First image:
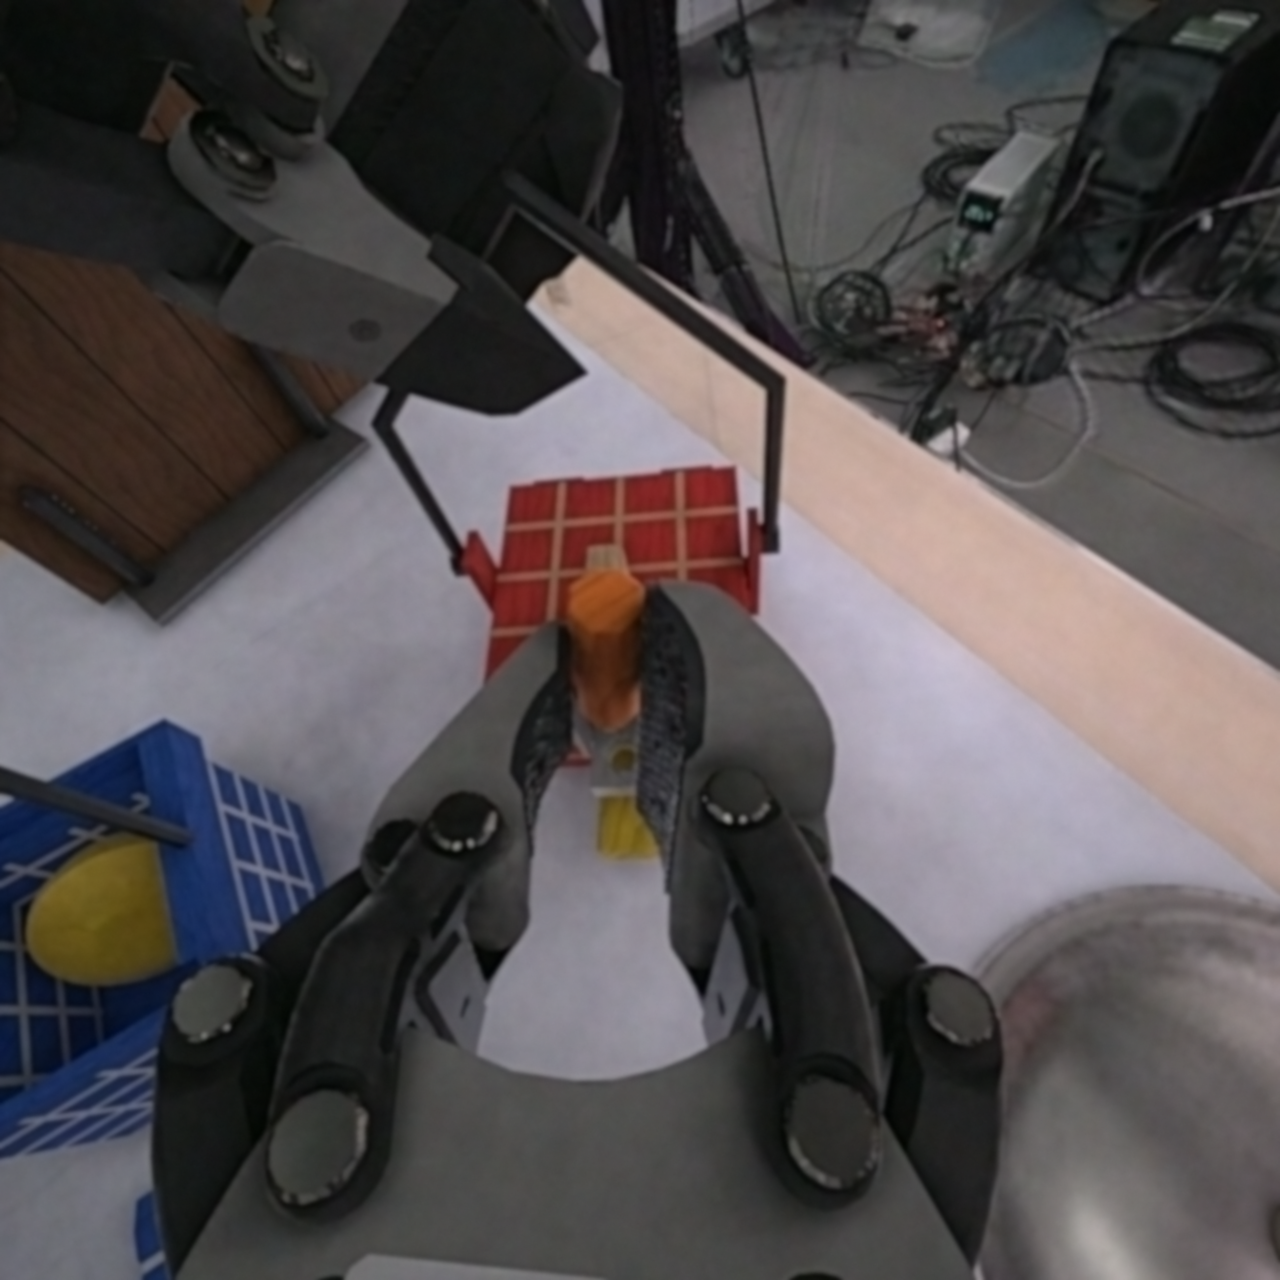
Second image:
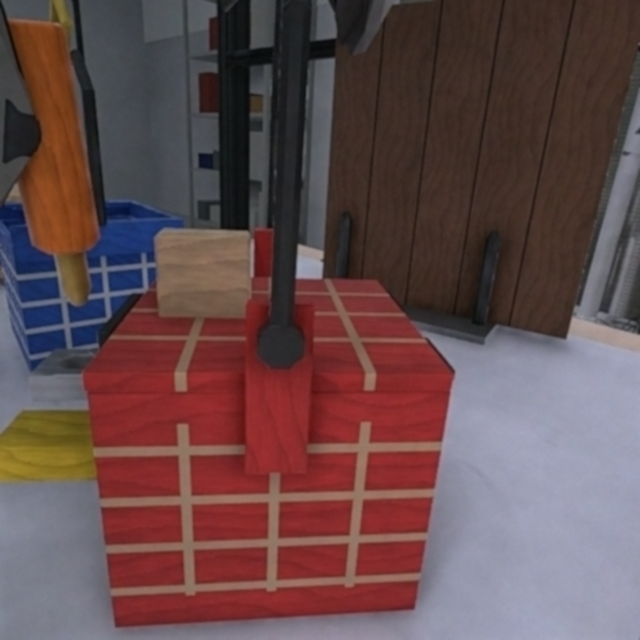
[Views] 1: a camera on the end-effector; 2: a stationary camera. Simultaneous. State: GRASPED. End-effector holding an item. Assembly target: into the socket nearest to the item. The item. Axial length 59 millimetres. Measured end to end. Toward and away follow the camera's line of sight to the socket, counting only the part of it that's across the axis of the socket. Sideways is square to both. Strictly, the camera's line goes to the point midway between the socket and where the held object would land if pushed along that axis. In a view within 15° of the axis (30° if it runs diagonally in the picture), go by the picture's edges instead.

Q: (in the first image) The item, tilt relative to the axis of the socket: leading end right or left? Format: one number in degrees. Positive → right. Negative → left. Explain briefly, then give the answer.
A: Leading end at (610, 726)
50 mm back along its center line: (606, 624)
If it were straight, that would be at (562, 622)
The difference has a component of 38.7 px right
At about 5.58 px/mm, that's 38.7 / 5.58 = 6.9 mm
Its rear end leans asin(6.9 / 50) = 8° that way, so its leading end points left
Final answer: -8

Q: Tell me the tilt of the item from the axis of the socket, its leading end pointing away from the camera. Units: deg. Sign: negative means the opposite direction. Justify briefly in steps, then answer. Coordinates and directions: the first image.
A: Leading end at (610, 726)
50 mm back along its center line: (606, 624)
If it were straight, that would be at (562, 622)
The difference has a component of 18.6 px toward the camera
At about 4.68 px/mm, that's 18.6 / 4.68 = 4.0 mm
Its rear end leans asin(4.0 / 50) = 5° that way, so its leading end points away from the camera
Final answer: 5

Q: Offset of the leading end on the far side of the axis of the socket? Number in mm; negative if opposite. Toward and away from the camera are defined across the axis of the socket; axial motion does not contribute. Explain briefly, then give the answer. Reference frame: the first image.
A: The first image: leading end at (610, 726), socket at (621, 754)
The second image: leading end at (79, 303), socket at (79, 361)
Let g be the gap along the axis, d the offset away from the first image's camera, and s the offset to the right in the first image
s ≈ 0.5 mm
In the first image it looks 7.2 mm out along the axis: 0.37 g + 0.93 d = 7.2
In the second image it looks 14.0 mm out along the axis: 0.92 g + 0.03 d - 0.4 s = 14.0
Solving: g = 15.4 mm, d = 1.6 mm
Final answer: 1.6
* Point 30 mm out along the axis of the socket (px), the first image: (600, 708)
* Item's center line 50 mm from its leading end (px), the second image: (33, 74)
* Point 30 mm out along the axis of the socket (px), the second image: (64, 244)
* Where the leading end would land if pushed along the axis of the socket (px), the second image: (86, 360)
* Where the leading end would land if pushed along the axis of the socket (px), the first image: (620, 748)

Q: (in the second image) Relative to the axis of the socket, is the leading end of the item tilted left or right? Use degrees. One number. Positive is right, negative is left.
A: 4

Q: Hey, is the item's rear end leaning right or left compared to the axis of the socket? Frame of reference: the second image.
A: Left
